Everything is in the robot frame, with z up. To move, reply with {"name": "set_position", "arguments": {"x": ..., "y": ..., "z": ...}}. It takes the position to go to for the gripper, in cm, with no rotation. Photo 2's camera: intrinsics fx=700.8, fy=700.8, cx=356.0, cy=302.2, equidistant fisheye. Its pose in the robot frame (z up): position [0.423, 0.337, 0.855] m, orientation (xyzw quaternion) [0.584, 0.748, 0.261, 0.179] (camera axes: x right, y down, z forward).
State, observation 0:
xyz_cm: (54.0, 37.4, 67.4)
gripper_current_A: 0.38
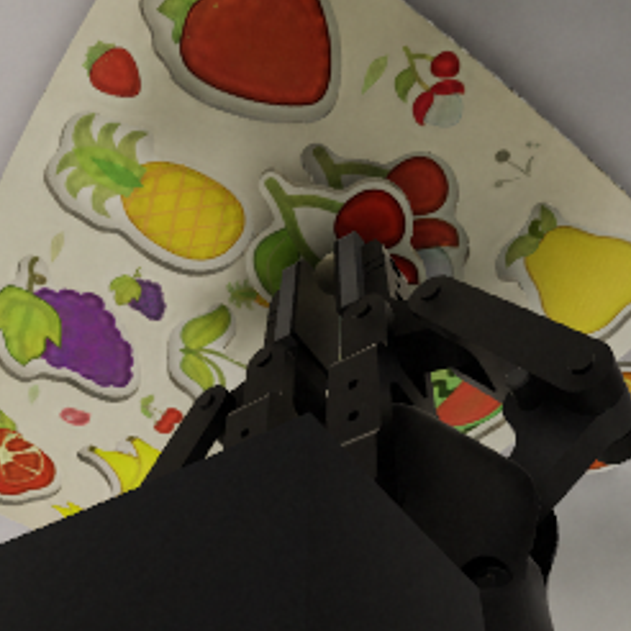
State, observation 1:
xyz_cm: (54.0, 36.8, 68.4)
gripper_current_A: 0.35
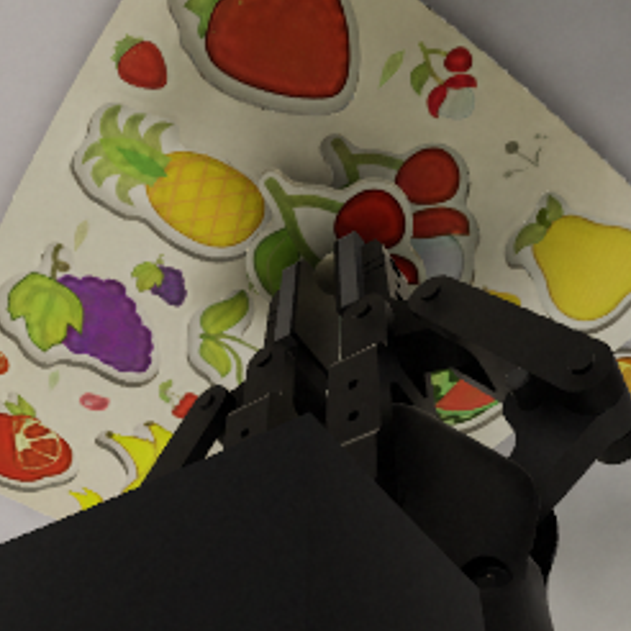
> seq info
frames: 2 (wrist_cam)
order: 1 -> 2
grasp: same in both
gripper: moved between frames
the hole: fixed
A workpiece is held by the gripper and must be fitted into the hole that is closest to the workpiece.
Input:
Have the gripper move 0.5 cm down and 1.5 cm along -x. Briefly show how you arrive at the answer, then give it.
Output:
Now at (54.0, 36.8, 68.4)
Move by (-1.5, 0.0, -0.5)
x: 54.0 - 1.5 = 52.5
y: 36.8 + 0.0 = 36.8
z: 68.4 - 0.5 = 67.9
Answer: {"name": "set_position", "arguments": {"x": 52.5, "y": 36.8, "z": 67.9}}
